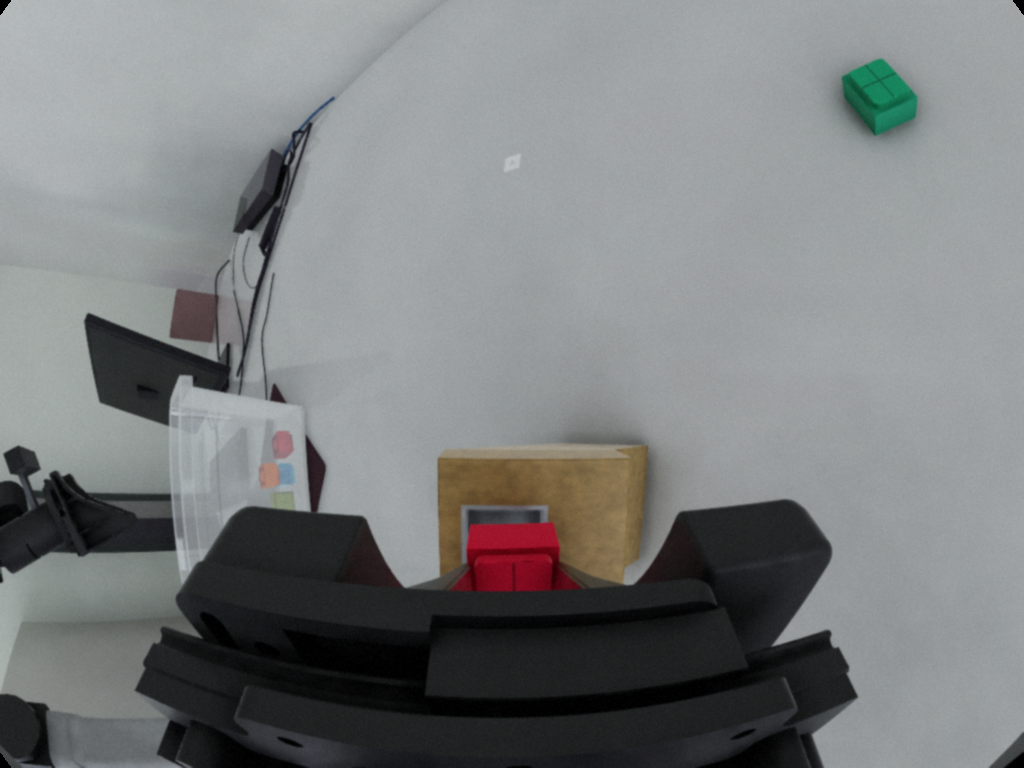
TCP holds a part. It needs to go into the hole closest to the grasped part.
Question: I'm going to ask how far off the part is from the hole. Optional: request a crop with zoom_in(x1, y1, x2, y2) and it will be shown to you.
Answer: zoom_in(450, 450, 620, 620)
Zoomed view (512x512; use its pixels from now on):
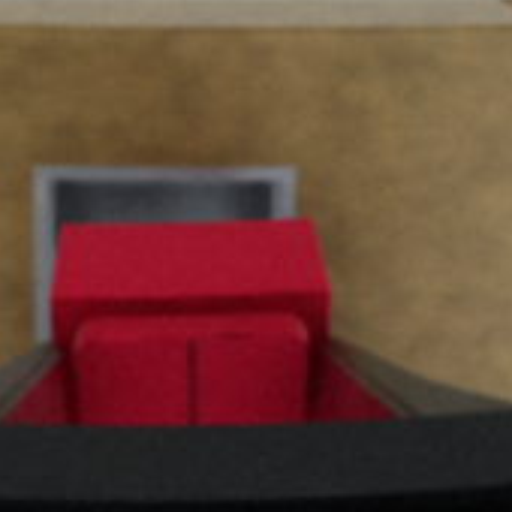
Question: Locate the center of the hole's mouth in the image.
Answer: (163, 289)
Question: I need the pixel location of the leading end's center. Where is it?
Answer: (188, 328)
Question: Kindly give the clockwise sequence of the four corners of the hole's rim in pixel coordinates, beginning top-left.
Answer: (46, 178), (282, 180), (275, 390), (50, 389)
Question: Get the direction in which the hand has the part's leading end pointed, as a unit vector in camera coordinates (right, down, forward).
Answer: [-0.02, -0.14, 0.99]
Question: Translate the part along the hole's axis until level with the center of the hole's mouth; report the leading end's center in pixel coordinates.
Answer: (185, 288)
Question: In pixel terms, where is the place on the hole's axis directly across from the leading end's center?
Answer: (164, 328)
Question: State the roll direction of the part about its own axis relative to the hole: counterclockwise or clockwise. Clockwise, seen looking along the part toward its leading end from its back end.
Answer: Counterclockwise
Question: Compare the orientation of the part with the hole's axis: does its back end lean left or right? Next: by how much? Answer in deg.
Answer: 1° left
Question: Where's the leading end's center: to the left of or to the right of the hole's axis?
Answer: Right
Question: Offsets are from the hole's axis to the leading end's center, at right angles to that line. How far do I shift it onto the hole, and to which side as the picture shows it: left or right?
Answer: 3 mm to the left
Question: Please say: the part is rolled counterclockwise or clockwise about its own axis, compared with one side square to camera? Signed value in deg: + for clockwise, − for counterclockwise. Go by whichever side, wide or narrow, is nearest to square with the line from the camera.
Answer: 1
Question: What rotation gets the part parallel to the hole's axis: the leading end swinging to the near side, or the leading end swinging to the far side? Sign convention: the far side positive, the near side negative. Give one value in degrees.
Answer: 9
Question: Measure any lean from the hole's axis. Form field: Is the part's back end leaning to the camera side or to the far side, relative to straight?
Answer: The back end leans 9° to the far side.
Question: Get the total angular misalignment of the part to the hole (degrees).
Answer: 9
